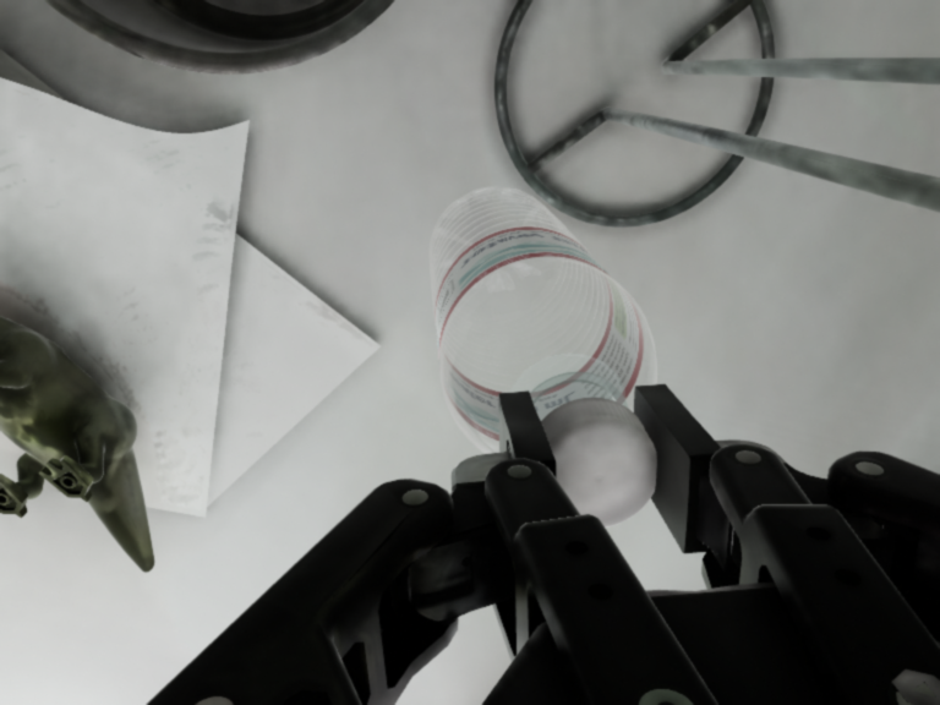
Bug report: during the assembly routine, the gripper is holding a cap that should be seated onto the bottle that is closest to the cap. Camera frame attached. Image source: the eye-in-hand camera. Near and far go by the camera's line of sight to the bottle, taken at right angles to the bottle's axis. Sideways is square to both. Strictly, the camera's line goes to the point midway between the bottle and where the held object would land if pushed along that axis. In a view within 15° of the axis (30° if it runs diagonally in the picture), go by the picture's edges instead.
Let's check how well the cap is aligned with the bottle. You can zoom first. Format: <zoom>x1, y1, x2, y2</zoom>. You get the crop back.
<zoom>470, 270, 720, 520</zoom>
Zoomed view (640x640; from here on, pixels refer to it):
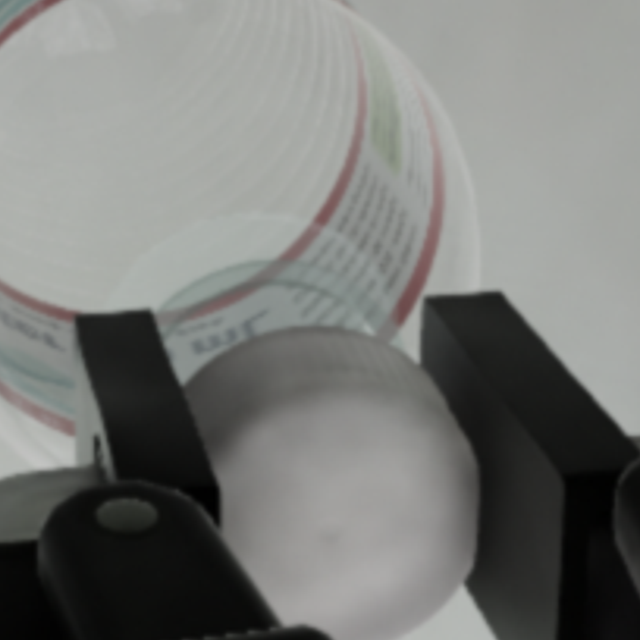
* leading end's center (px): (302, 467)
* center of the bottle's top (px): (265, 400)
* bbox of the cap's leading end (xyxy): [149, 325, 454, 601]
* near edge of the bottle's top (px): (209, 279)
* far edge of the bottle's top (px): (318, 514)
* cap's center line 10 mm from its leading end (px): (327, 523)
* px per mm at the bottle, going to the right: 10.5
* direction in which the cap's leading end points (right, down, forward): [-0.06, -0.34, 0.94]
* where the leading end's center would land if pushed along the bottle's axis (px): (270, 398)
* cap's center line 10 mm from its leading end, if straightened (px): (330, 528)
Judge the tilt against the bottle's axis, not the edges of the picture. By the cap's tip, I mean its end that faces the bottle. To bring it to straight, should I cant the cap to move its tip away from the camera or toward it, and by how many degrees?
Tip toward the camera, 3°
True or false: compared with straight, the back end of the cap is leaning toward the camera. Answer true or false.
true
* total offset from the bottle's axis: 0.5 mm
